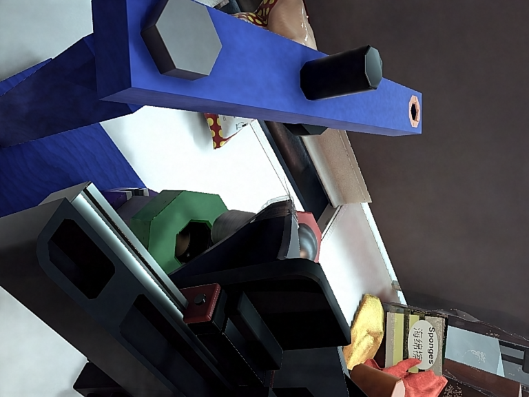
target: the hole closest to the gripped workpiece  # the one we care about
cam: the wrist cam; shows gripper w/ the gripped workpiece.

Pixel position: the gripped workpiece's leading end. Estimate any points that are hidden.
(226, 230)
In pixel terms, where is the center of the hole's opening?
(197, 245)
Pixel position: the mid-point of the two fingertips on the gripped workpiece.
(292, 234)
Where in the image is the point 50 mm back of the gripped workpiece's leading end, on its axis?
(294, 247)
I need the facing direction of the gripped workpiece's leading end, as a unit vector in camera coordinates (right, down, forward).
[-0.69, -0.08, 0.72]
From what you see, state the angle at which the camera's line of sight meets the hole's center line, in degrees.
38°
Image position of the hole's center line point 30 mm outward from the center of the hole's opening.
(232, 252)
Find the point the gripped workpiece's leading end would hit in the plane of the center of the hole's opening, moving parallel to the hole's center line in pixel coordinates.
(205, 227)
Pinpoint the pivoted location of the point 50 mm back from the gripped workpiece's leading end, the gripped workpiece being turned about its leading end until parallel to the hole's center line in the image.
(299, 241)
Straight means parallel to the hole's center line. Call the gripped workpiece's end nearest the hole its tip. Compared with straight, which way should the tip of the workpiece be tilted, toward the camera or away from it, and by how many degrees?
Toward the camera, 3°
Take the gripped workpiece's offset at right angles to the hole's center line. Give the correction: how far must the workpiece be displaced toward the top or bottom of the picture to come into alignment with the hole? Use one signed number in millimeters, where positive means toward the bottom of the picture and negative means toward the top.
+10.8 mm
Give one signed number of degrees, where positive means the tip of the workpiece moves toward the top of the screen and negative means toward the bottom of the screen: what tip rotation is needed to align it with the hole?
-3
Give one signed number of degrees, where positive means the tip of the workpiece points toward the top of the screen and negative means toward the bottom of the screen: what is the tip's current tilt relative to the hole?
3
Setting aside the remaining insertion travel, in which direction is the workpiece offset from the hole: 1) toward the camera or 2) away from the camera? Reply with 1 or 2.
2
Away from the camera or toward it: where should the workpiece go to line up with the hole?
Toward it
